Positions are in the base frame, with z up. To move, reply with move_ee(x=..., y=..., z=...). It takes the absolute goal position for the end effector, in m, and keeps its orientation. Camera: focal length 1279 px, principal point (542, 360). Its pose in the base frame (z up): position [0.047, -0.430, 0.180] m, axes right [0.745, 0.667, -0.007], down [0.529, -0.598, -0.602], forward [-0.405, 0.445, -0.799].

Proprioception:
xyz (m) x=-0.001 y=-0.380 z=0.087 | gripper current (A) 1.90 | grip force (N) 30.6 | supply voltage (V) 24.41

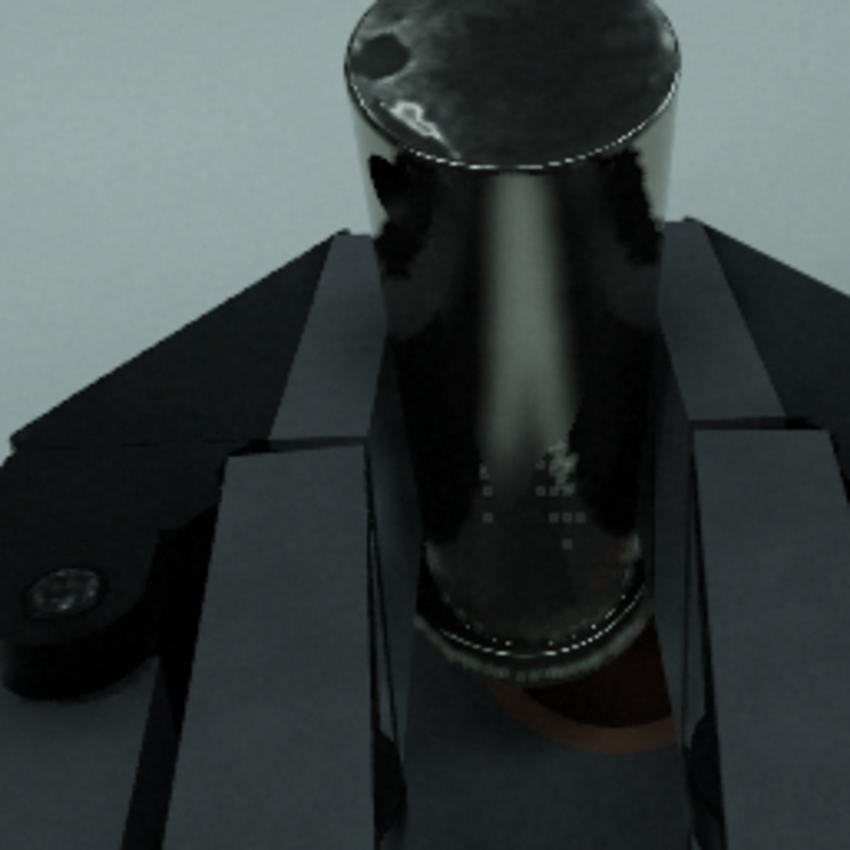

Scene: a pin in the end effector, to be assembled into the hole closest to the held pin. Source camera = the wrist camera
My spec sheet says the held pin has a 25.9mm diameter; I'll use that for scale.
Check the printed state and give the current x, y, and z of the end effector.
x=-0.001 y=-0.380 z=0.087
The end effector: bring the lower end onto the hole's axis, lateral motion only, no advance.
move_ee(x=0.003, y=-0.372, z=0.087)
